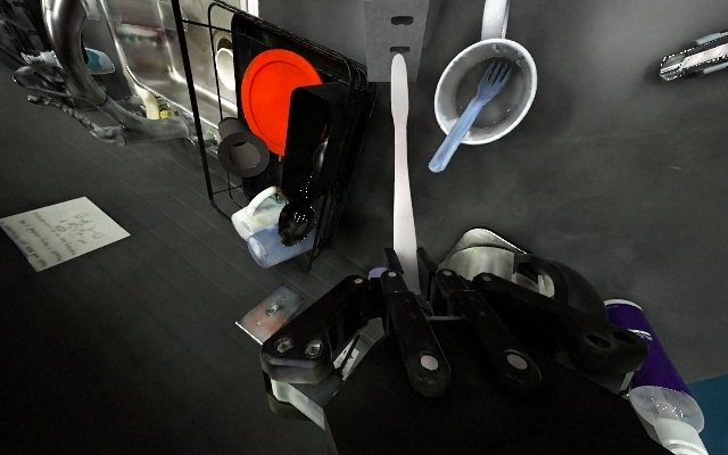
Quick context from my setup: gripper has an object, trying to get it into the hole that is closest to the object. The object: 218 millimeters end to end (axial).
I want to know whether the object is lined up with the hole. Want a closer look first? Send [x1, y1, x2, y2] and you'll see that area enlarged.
[350, 10, 470, 130]
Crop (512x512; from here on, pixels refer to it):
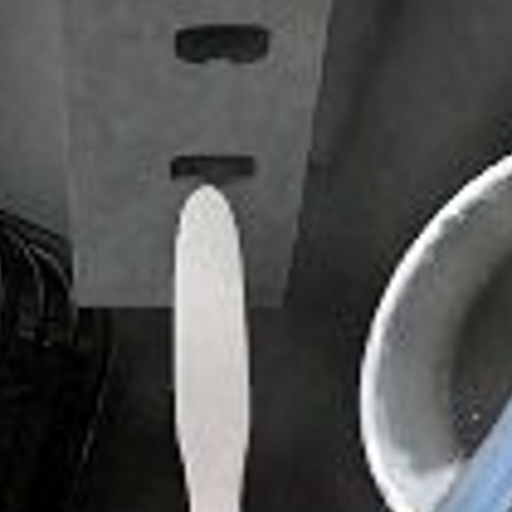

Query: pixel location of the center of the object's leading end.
(205, 189)

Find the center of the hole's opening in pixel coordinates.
(212, 171)

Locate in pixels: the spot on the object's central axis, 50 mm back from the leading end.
(212, 367)

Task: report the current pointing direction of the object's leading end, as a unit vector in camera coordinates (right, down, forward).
[0.02, -0.96, 0.29]

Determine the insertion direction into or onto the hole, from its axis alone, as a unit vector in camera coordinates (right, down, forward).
[0.10, -0.95, 0.30]

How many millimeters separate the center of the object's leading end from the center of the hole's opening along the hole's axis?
16 mm

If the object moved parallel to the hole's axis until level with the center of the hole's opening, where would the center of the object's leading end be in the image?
(209, 139)

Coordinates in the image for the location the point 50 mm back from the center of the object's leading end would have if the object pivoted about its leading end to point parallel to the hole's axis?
(192, 364)

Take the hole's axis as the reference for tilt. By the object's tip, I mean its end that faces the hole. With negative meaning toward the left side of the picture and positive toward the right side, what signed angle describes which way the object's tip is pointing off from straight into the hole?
-5°

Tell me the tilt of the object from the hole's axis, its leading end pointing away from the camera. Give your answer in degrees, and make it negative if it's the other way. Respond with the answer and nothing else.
-1

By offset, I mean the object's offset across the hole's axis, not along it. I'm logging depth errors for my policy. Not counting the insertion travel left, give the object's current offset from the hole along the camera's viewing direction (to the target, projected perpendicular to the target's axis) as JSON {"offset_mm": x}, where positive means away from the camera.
{"offset_mm": -7}

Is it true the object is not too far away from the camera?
Yes

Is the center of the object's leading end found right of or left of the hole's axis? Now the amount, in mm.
left, 1 mm
